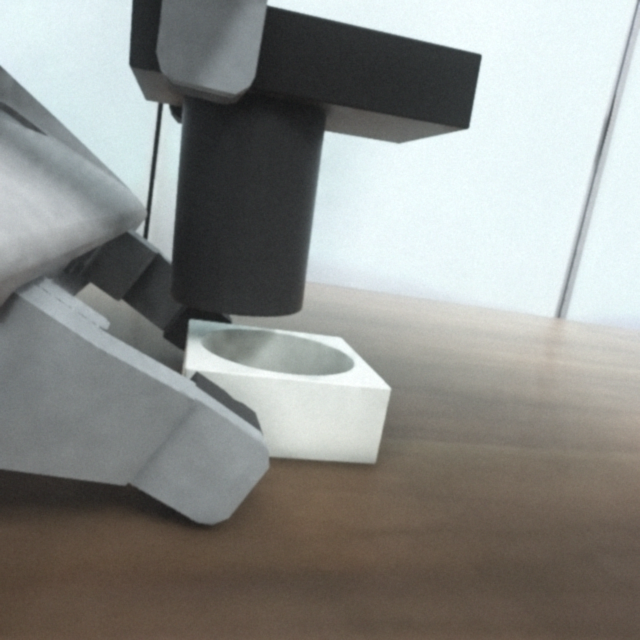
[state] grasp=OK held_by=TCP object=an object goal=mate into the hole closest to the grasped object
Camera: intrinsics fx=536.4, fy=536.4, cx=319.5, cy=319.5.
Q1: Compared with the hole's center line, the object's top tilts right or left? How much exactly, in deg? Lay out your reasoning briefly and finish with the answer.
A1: Leading end at [237, 301]
50 mm back along its center line: [256, 110]
If it were straight, that would be at [265, 112]
The difference has a component of 9.2 px left
At about 3.97 px/mm, that's 9.2 / 3.97 = 2.3 mm
Its top leans asin(2.3 / 50) = 3° that way, so its leading end points right
Answer: Left, 3°

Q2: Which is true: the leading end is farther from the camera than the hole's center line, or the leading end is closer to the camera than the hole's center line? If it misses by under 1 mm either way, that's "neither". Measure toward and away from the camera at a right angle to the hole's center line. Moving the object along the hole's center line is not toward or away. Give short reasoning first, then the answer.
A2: Leading end at [237, 301], hole at [278, 349]
Gap along the axis ≈ 9.6 mm
Pushed straight in, it lands at [231, 335]
Its miss has a component of 7.0 px farther from the camera
Scale that way ≈ 0.9 px/mm
Offset = 7.0 / 0.9 = 7.8 mm
Answer: Farther

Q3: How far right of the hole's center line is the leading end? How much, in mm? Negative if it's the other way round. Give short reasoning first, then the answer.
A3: Leading end at [237, 301], hole at [278, 349]
Gap along the axis ≈ 9.6 mm
Pushed straight in, it lands at [231, 335]
Its miss has a component of 48.5 px left
Scale that way ≈ 3.71 px/mm
Offset = 48.5 / 3.71 = 13.1 mm
Answer: -13.1

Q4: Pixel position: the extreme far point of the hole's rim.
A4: [278, 332]

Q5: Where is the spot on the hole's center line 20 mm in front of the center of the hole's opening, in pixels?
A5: [291, 275]

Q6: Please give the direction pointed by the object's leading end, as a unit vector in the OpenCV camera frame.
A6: [-0.13, 0.97, 0.20]

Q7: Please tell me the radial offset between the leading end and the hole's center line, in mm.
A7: 15.2 mm
